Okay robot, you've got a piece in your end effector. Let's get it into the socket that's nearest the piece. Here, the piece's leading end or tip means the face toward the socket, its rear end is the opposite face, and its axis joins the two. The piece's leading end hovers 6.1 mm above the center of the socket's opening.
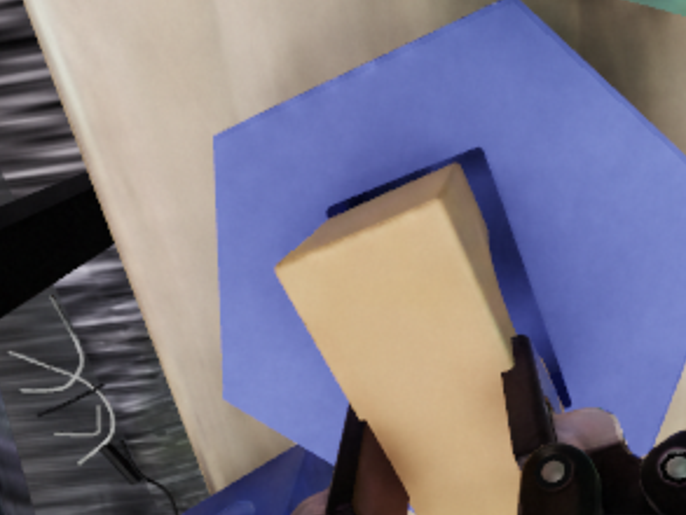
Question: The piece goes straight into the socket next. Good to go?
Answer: No. Swing the piece's rear end 6° right and 3° to the far side, pivoting on its leading end. Roll it 3° clockwise, as seen from its rear end. Shift the piece 1.9 mm right. Then slide it straight in.
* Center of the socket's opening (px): (459, 315)
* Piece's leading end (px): (452, 322)
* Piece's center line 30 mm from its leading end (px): (438, 372)
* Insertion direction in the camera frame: [0.03, -0.49, 0.87]
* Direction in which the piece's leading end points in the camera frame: [0.14, -0.45, 0.88]
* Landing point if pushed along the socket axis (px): (452, 312)
